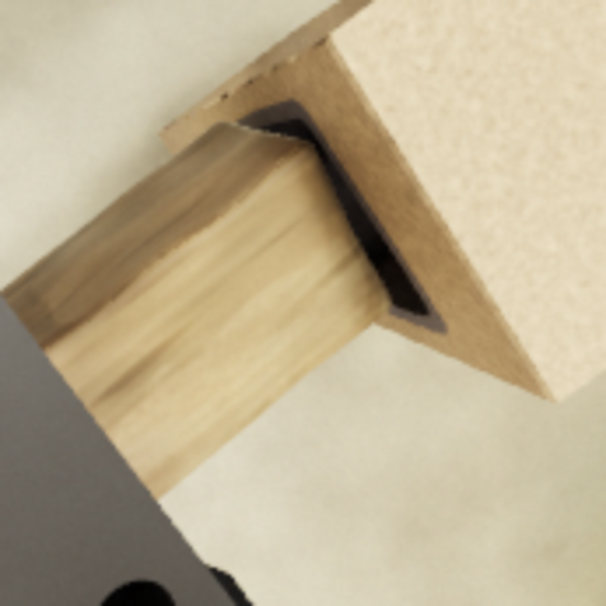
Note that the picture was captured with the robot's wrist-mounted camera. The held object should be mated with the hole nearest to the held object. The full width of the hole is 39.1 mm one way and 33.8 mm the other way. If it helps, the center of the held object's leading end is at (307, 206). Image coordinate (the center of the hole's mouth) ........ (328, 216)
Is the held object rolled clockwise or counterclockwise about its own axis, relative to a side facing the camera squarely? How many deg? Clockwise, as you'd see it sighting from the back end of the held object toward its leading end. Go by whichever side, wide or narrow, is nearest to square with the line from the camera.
32 degrees clockwise
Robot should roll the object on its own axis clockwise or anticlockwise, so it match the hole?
anticlockwise
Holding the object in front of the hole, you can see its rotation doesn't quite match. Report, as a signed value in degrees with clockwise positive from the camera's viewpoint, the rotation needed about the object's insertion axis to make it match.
-18 degrees
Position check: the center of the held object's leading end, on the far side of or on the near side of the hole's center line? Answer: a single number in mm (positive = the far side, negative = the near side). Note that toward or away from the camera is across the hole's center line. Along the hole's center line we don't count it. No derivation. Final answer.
-1
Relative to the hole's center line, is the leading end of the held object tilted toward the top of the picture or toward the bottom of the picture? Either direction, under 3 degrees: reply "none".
none
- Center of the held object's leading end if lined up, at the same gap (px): (318, 224)
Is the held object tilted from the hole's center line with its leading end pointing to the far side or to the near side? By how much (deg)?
3 degrees to the far side
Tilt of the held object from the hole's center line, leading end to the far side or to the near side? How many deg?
3 degrees to the far side
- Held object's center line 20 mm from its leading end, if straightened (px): (216, 274)
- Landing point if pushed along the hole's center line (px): (317, 199)
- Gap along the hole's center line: 2 mm
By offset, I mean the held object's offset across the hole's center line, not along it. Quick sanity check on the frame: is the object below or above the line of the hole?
Above
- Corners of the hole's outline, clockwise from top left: (241, 133), (303, 114), (437, 321), (346, 288)
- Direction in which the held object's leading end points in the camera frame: [0.78, -0.62, 0.05]
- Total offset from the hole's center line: 4 mm
